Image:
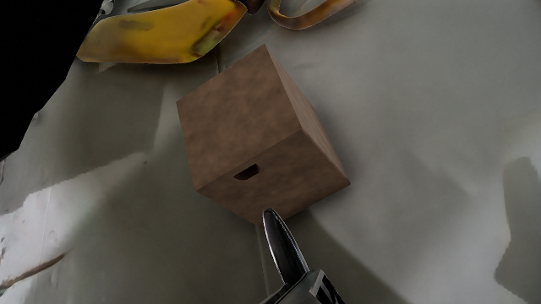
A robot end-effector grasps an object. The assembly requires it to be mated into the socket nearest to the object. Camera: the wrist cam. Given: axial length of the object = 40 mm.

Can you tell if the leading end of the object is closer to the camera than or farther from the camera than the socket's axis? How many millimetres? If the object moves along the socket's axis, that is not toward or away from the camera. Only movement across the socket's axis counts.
8.8 mm closer
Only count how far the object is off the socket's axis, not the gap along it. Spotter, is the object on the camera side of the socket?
Yes
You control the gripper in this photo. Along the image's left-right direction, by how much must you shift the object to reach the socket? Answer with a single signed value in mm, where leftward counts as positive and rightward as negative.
+2.4 mm
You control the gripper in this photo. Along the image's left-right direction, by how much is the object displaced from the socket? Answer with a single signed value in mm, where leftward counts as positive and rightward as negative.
-2.4 mm
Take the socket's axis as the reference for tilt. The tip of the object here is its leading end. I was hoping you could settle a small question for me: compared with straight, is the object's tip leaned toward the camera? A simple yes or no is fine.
Yes
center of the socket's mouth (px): (248, 173)
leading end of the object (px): (268, 209)
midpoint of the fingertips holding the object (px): (307, 302)
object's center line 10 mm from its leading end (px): (283, 243)
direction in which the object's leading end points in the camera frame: [-0.39, -0.85, 0.34]
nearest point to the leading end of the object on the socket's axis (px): (264, 225)
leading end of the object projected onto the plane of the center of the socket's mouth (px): (250, 155)
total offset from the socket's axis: 9.2 mm
